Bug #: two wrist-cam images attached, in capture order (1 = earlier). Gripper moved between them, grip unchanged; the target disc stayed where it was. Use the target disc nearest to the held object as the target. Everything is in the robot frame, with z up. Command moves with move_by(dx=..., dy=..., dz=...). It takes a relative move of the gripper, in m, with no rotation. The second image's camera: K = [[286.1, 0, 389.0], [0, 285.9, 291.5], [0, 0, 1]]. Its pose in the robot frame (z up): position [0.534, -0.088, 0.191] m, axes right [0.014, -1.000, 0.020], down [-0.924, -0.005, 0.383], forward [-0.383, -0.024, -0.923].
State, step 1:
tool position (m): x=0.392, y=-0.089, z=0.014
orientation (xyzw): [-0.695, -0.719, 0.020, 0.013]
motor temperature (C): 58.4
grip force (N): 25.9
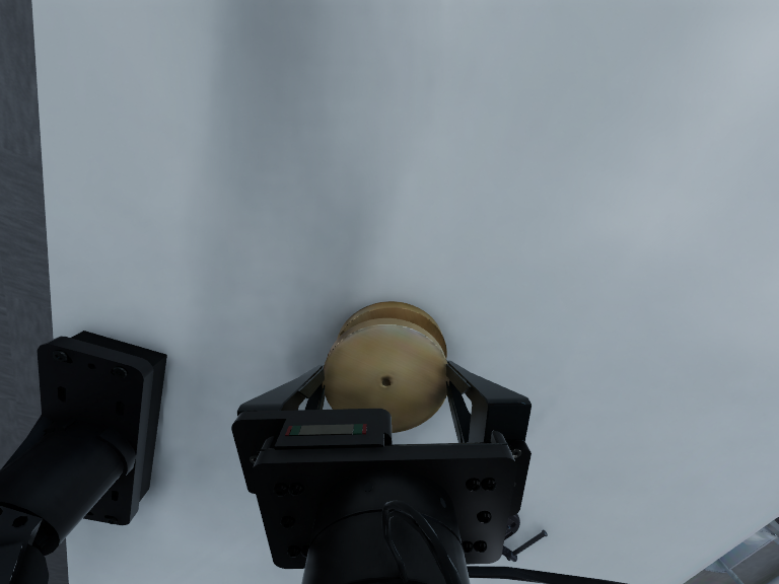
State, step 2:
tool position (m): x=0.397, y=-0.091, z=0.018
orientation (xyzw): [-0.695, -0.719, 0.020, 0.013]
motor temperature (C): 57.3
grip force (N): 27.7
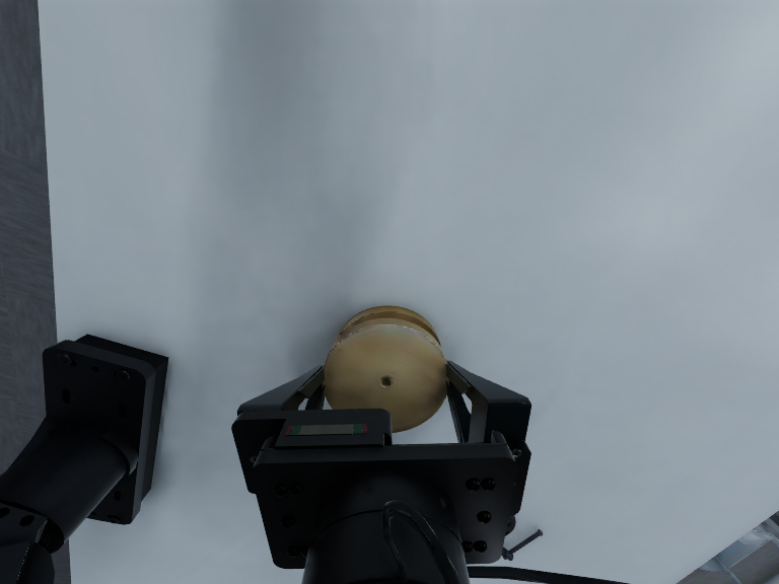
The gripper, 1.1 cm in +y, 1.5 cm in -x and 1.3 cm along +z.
move_by(dx=-0.015, dy=0.011, dz=0.013)
